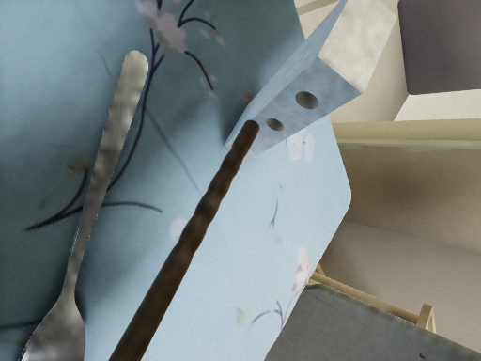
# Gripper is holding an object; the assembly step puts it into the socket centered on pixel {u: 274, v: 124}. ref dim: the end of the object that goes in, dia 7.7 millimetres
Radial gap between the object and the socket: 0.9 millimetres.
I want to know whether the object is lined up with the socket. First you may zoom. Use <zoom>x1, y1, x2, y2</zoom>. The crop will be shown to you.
<zoom>200, 80, 320, 200</zoom>
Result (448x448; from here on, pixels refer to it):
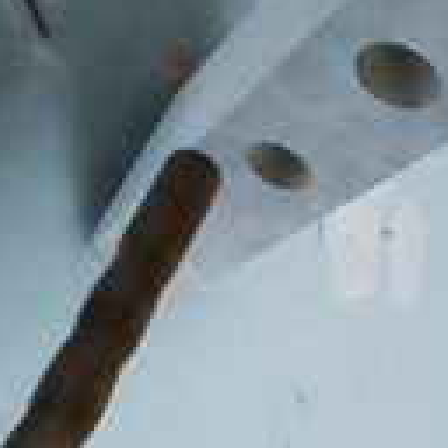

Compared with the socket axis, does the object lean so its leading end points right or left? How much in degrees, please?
left, 2°

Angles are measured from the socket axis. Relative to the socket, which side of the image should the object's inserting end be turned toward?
Right

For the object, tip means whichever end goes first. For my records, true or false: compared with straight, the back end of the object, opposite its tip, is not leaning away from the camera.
True

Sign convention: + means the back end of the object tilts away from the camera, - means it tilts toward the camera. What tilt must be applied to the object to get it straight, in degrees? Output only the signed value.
+13

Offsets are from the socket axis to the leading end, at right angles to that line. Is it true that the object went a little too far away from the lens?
No

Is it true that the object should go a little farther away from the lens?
Yes

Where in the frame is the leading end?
(195, 168)

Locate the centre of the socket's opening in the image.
(278, 167)

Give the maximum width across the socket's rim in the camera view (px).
74 px

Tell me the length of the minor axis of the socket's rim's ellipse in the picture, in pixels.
39 px

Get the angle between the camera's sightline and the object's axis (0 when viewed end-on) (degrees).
48°

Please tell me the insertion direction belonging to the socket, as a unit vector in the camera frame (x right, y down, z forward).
[0.46, -0.83, 0.30]

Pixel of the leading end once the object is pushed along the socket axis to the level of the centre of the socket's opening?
(227, 114)

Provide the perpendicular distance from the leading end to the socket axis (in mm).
10.2 mm
